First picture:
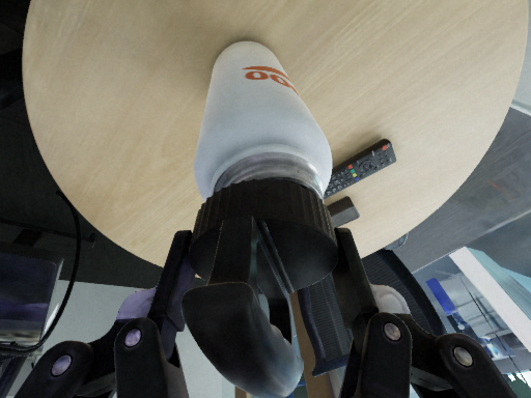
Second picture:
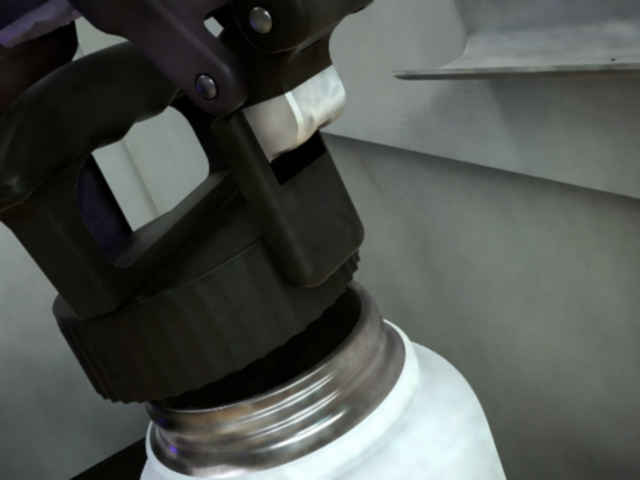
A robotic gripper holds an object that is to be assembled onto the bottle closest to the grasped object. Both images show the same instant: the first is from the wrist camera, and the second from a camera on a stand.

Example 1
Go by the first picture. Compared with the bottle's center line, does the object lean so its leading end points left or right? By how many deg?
6° right

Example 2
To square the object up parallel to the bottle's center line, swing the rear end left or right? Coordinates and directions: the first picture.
Right

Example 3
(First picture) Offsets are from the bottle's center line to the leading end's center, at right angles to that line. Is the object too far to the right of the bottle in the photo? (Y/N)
N

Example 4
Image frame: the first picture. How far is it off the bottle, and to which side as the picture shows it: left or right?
5 mm to the left

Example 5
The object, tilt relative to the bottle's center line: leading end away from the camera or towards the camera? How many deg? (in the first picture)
1° towards
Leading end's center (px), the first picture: (263, 228)
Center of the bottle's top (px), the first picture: (272, 218)
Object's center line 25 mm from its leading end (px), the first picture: (264, 273)
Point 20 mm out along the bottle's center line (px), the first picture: (277, 249)
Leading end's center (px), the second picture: (227, 313)
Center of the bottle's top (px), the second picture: (254, 334)
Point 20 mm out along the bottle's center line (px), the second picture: (222, 261)
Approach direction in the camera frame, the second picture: [0.33, 0.87, 0.36]
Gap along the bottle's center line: 6 mm
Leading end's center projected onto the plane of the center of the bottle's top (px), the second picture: (237, 334)
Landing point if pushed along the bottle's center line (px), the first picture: (262, 219)

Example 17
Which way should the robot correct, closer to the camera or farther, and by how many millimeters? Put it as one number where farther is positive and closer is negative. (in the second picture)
-4 mm

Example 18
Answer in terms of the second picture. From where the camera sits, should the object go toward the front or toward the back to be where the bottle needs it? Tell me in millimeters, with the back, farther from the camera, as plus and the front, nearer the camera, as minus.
-4 mm

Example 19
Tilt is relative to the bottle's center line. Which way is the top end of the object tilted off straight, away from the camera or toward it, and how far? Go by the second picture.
Away from the camera, 4 degrees
